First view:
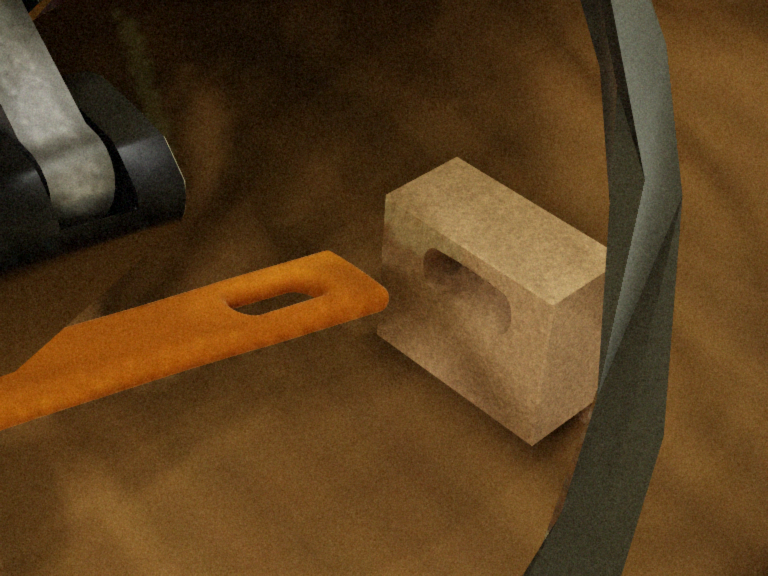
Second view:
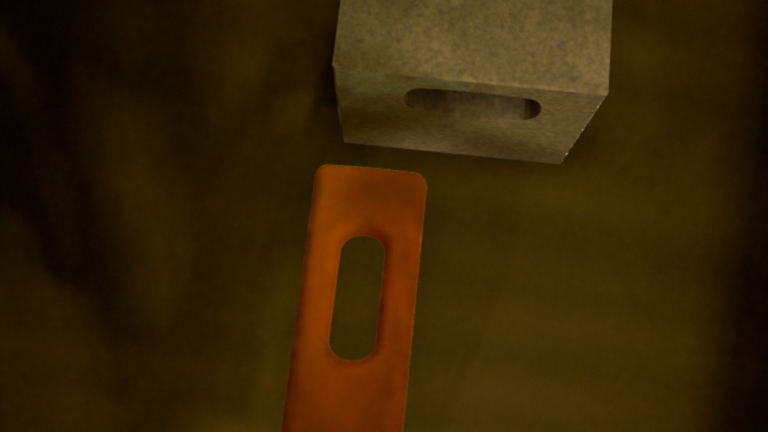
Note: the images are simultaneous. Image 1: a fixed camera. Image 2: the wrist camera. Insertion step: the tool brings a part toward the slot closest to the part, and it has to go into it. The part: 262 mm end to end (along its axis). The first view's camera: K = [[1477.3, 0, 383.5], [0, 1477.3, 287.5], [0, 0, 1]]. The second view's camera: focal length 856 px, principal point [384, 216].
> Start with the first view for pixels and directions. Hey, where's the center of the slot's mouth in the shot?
[466, 289]
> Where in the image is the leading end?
[359, 278]
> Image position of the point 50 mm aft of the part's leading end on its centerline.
[198, 323]
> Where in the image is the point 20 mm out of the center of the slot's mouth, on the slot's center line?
[406, 326]
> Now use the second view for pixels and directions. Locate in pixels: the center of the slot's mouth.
[472, 104]
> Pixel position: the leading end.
[371, 171]
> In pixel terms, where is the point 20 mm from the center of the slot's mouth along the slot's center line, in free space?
[464, 196]
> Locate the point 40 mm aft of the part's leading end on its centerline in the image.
[350, 357]
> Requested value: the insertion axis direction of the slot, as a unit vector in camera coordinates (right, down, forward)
[0.10, -0.96, 0.24]
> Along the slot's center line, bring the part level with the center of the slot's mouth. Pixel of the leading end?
[380, 93]
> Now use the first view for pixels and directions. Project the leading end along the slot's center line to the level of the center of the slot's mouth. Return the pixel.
[409, 249]
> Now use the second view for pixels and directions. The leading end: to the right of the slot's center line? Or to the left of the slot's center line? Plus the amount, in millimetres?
left, 19.1 mm
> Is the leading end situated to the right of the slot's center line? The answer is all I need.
no
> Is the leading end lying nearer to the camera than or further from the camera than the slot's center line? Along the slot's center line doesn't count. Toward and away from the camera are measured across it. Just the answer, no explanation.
nearer
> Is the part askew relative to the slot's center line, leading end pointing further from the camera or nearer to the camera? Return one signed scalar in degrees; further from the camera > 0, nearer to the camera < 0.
16
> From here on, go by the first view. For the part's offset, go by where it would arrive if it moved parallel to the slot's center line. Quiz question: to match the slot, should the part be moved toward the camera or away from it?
Toward it
